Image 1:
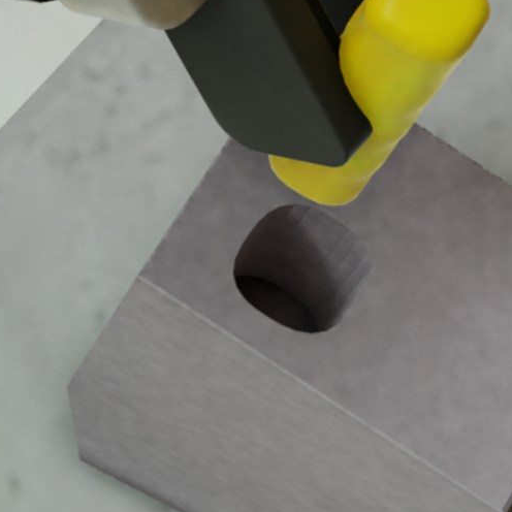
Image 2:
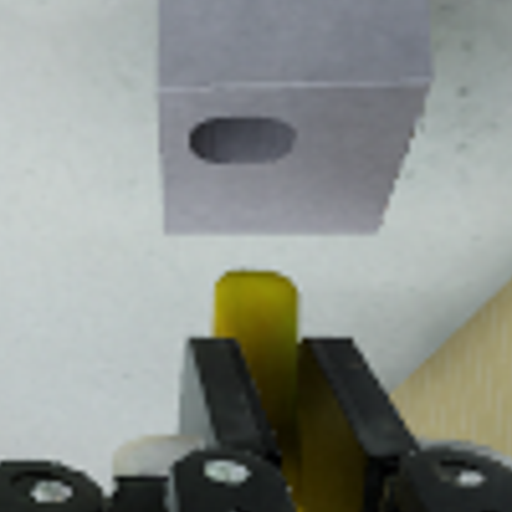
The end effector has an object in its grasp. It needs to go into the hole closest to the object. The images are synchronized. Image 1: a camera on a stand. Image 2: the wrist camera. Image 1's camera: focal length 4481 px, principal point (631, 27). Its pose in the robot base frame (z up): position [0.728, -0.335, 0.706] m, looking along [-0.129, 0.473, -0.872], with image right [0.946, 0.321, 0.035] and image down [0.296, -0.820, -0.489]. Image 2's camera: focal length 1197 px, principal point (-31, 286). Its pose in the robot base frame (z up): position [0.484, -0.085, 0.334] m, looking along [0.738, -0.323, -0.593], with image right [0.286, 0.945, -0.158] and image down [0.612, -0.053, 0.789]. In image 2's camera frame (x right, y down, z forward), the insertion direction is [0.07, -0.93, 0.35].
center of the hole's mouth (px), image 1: (303, 269)
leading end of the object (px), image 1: (320, 161)
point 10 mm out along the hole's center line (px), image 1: (322, 242)
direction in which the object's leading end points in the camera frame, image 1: [-0.30, 0.37, 0.88]
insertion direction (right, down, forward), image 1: [-0.31, 0.38, 0.87]
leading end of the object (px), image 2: (256, 277)
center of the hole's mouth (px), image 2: (241, 141)
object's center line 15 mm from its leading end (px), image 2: (255, 374)
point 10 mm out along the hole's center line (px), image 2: (241, 197)
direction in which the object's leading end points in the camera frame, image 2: [0.09, -0.93, 0.35]
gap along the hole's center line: 25.9 mm
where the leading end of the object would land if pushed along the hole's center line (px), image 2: (253, 123)
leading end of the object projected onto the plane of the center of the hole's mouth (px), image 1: (270, 233)
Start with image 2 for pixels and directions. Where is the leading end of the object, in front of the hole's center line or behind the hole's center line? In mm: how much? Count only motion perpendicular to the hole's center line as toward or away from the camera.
in front, 5.9 mm
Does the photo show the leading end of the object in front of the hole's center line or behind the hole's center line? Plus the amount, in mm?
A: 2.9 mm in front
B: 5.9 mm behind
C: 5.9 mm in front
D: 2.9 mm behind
C
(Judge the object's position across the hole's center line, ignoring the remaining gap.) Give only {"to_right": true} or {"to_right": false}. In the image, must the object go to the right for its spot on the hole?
{"to_right": false}
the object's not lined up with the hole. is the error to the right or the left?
to the right
